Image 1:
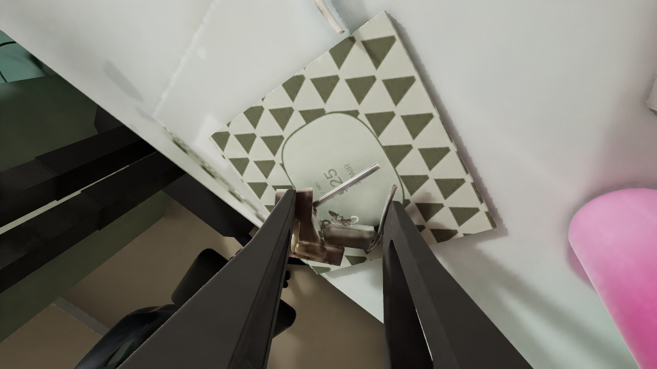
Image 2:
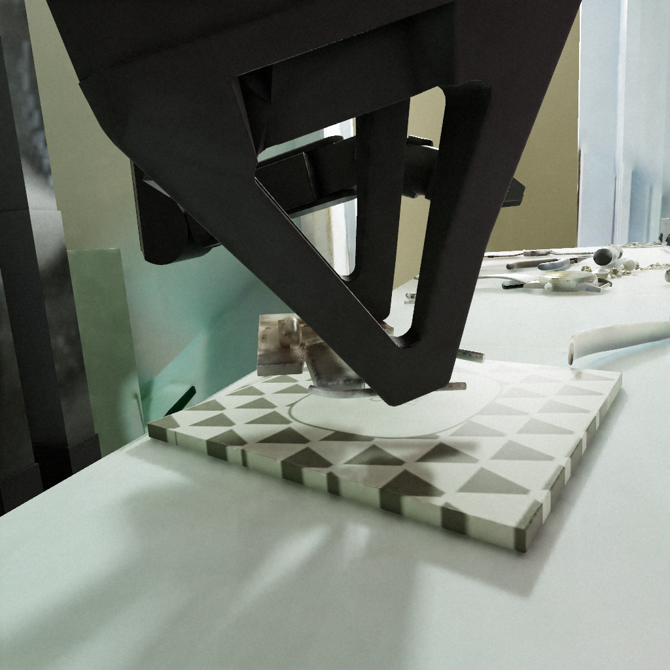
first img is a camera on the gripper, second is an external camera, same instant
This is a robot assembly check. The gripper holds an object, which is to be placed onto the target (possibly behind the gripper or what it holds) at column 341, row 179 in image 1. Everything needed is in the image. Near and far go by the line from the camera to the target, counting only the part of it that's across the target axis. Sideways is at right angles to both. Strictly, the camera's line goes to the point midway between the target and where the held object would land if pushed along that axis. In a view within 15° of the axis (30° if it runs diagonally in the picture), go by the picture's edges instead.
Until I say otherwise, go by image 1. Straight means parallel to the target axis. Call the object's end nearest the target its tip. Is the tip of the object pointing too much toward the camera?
No

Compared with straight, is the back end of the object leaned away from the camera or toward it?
Toward the camera

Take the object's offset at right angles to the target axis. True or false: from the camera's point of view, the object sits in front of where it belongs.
False

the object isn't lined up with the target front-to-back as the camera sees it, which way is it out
back, away from the camera

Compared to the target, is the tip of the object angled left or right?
Left.

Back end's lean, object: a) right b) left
a
